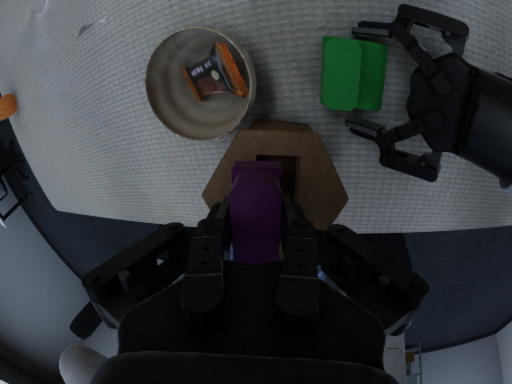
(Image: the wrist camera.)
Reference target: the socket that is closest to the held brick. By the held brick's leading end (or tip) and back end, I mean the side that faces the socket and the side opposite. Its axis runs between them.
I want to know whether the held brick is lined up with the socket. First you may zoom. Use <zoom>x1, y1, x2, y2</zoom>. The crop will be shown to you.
<zoom>170, 120, 320, 270</zoom>
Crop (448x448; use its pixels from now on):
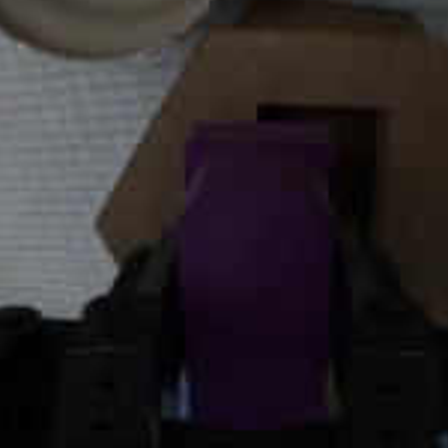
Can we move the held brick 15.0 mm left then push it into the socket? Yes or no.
No. That move goes the wrong way. Tilt the held brick's back end 12° up in the image, pivoting on its leading end. Shift the held brick 15.0 mm right. Then guide it straight in.
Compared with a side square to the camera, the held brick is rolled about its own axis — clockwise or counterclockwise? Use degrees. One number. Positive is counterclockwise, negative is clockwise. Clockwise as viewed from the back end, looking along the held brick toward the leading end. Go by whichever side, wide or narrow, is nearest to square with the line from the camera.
3
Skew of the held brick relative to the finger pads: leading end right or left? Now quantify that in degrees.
0°
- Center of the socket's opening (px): (318, 232)
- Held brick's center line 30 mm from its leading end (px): (257, 311)
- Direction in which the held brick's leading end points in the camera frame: [0.03, -0.39, 0.92]
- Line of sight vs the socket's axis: 13°
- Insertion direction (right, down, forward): [0.03, -0.19, 0.98]
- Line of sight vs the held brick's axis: 26°
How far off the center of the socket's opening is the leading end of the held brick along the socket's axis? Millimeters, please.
Can't tell exactly when looking along the axis: about 9 to 28 mm. A look from the side would settle it.
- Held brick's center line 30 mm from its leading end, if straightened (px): (257, 282)
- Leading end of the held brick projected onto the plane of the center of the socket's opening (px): (262, 231)
